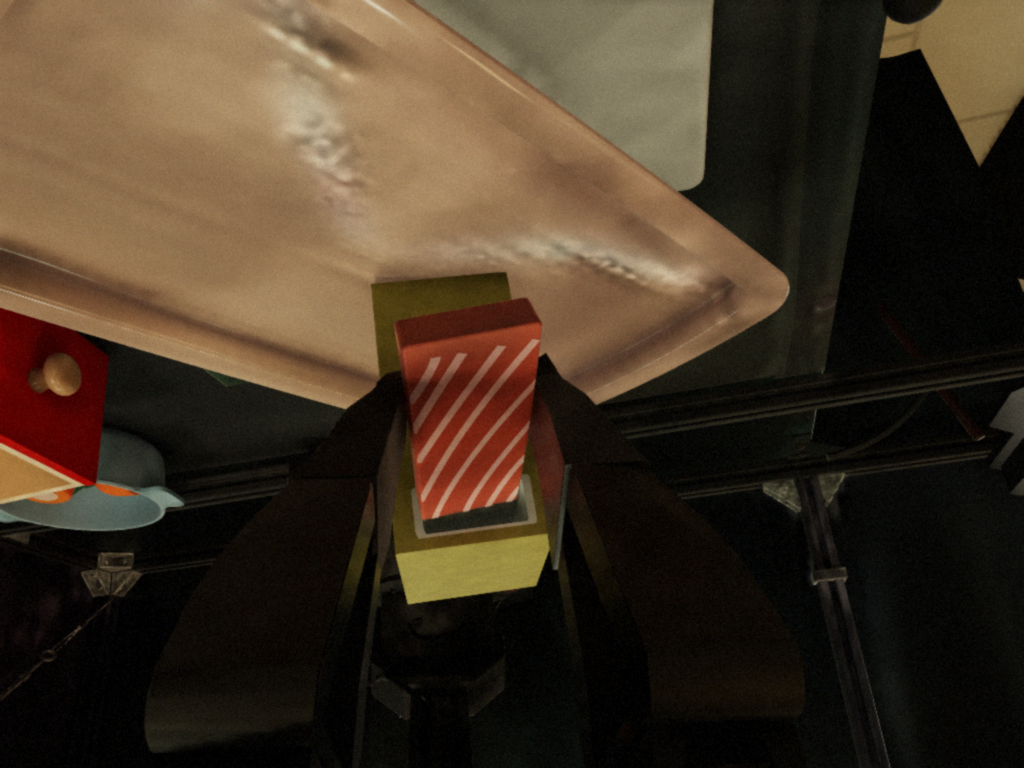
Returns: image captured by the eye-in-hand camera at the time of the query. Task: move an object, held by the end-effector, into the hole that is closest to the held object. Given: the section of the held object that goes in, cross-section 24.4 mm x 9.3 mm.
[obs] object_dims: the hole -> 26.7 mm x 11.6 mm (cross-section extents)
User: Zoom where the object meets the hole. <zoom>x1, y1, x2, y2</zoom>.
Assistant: <zoom>320, 300, 600, 580</zoom>
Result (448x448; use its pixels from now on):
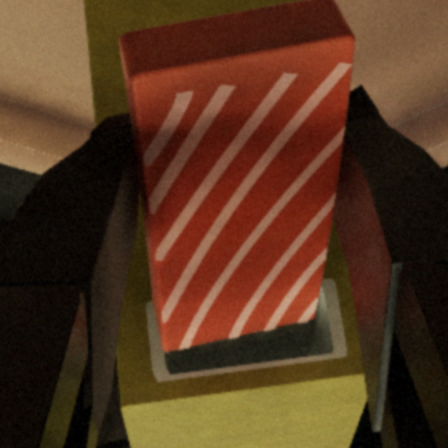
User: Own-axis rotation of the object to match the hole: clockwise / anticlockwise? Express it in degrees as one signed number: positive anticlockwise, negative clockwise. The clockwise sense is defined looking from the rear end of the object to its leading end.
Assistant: -6
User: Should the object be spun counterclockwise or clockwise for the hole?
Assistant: Clockwise
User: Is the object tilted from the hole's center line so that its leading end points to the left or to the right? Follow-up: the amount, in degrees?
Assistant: 0°
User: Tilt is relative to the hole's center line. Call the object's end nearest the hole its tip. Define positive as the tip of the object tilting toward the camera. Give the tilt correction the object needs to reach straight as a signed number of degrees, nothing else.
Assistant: -2
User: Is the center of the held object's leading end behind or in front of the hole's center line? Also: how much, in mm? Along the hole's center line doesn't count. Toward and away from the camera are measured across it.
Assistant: behind, 2 mm
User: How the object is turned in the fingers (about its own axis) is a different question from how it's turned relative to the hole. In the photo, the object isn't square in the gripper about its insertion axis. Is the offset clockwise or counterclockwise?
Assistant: Counterclockwise
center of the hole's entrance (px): [246, 329]
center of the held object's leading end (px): [234, 312]
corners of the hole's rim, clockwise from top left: [158, 305], [322, 284], [334, 352], [166, 375]
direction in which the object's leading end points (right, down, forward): [-0.05, 0.50, 0.87]
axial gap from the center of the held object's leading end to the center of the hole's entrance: 3 mm
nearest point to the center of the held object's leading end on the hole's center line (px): [246, 322]
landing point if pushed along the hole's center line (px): [233, 319]
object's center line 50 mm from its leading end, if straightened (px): [238, 175]
